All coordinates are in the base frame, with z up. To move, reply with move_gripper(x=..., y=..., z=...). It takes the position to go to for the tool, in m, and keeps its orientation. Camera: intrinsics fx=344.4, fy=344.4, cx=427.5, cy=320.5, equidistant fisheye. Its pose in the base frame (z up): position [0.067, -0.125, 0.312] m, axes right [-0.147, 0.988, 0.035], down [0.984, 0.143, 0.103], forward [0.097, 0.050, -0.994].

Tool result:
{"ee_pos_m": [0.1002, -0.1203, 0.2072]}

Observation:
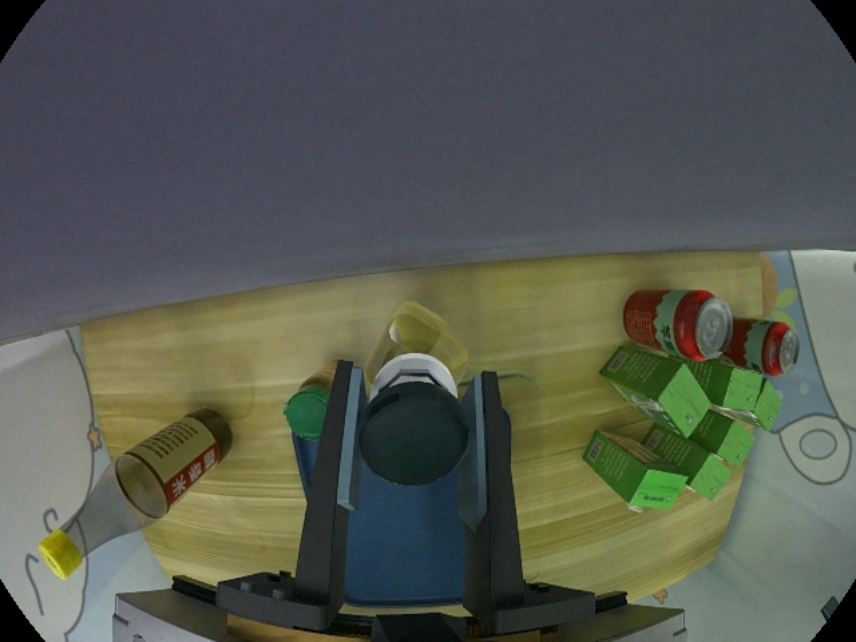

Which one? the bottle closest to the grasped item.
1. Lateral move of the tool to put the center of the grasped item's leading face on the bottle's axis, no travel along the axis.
move_gripper(x=0.1002, y=-0.1203, z=0.2072)
